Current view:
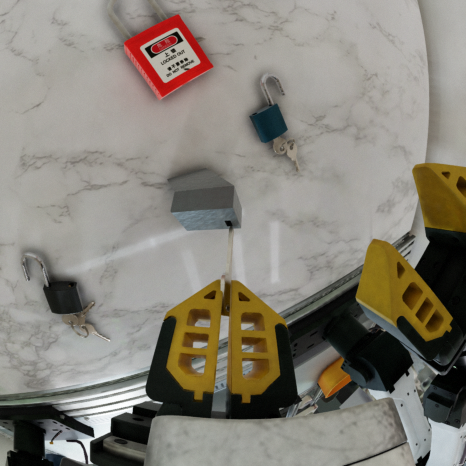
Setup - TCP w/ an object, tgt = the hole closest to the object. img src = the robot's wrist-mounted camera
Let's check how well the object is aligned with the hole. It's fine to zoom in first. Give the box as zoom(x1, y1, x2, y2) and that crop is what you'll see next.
zoom(190, 200, 290, 300)
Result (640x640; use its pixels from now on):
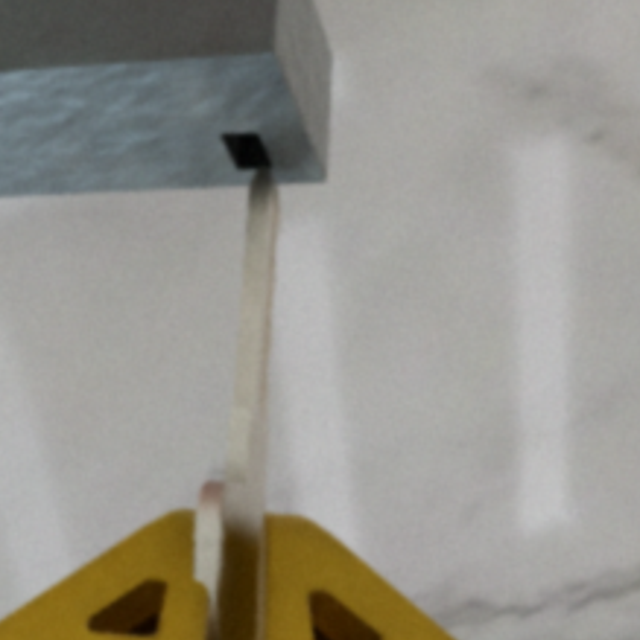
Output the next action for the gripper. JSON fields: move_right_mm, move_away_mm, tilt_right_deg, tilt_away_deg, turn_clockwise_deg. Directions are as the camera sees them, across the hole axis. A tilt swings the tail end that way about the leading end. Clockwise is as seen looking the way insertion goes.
{"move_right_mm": -1.9, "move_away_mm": -2.5, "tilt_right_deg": 0, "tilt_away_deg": -3, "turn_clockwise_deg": -1}
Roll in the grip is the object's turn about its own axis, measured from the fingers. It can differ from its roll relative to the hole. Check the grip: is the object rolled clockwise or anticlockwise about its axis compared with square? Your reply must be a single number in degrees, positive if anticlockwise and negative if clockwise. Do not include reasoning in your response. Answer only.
14.4
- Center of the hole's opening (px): [247, 151]
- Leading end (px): [266, 173]
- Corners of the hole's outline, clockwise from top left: [218, 134], [257, 132], [274, 168], [237, 170]
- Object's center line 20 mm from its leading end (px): [252, 379]
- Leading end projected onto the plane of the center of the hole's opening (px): [267, 165]
